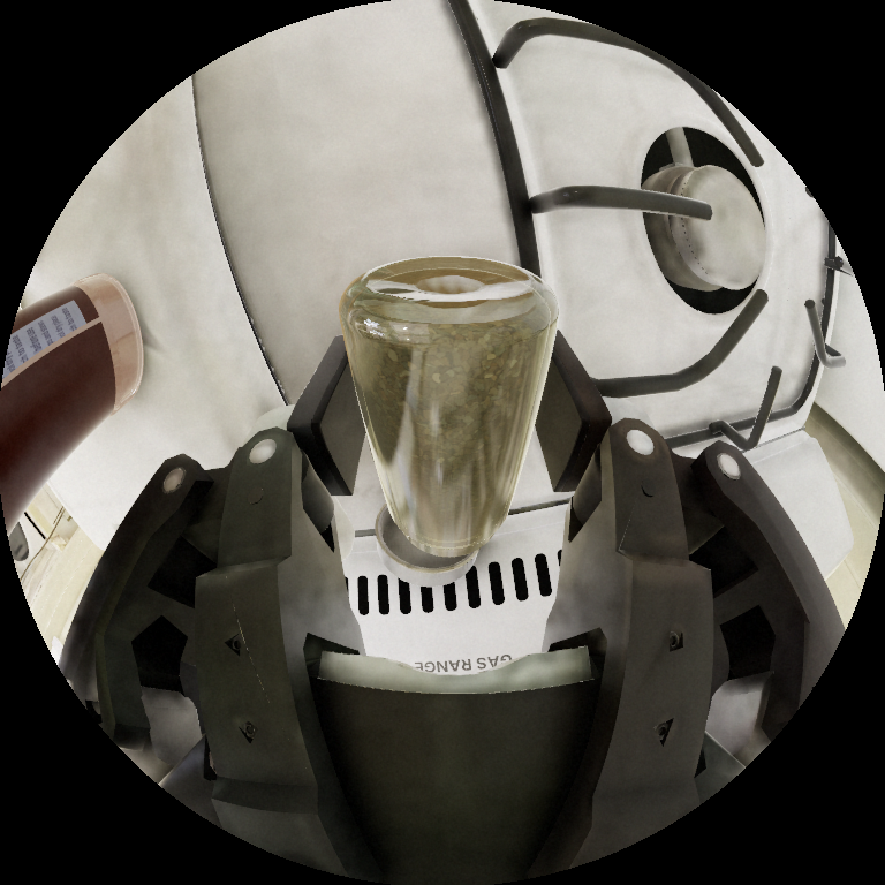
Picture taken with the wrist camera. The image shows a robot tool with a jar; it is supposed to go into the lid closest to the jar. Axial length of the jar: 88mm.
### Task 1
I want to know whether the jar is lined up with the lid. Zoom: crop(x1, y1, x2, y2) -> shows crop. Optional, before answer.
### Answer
crop(250, 130, 720, 600)
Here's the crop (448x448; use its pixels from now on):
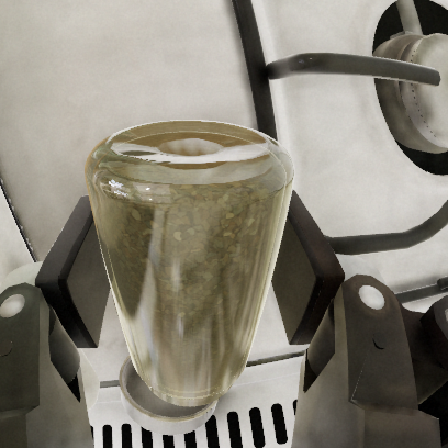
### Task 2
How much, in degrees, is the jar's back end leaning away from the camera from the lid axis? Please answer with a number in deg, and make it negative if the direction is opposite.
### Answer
-12
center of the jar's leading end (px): (189, 362)
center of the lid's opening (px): (171, 377)
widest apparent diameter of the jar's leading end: 97 px
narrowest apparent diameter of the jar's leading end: 83 px
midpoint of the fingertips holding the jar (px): (188, 214)
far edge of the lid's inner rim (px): (178, 344)
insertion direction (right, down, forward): [-0.12, 0.81, 0.58]
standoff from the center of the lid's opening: 11.0 mm
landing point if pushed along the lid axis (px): (186, 378)
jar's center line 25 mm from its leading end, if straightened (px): (199, 315)
